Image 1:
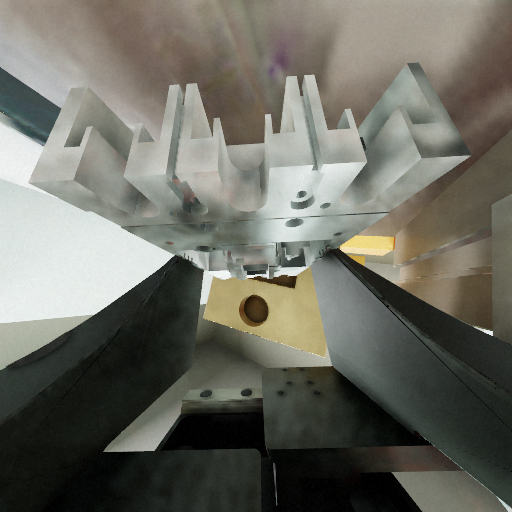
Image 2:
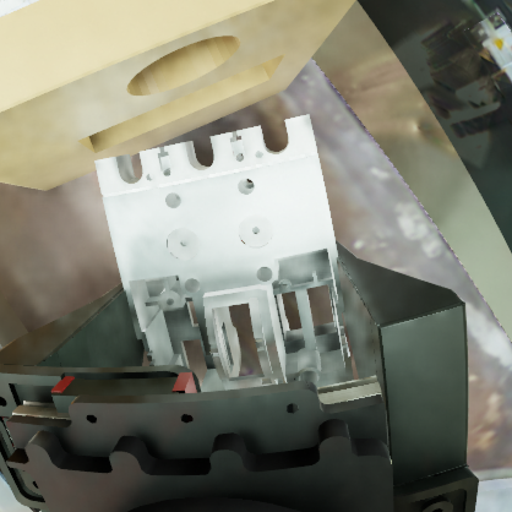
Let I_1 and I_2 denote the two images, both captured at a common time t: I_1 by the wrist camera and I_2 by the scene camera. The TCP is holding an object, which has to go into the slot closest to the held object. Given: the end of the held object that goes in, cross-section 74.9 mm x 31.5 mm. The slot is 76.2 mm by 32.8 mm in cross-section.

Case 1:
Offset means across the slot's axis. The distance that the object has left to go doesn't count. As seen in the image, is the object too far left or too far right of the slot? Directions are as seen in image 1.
Too far left
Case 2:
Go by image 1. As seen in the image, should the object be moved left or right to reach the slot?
Right
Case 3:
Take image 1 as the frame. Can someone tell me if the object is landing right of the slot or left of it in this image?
It's landing left of it.
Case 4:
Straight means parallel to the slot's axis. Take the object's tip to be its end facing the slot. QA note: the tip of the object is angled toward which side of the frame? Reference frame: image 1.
Left
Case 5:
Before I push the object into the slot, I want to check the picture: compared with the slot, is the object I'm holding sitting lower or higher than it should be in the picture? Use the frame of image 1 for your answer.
higher
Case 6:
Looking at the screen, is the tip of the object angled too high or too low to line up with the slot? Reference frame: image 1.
Too low
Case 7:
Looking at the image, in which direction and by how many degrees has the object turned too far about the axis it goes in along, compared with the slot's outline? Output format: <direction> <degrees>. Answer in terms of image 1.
counterclockwise 15
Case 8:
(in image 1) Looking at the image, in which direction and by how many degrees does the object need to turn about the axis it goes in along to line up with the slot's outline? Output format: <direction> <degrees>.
clockwise 15
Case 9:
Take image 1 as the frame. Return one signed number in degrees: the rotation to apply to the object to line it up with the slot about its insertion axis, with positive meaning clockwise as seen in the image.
15
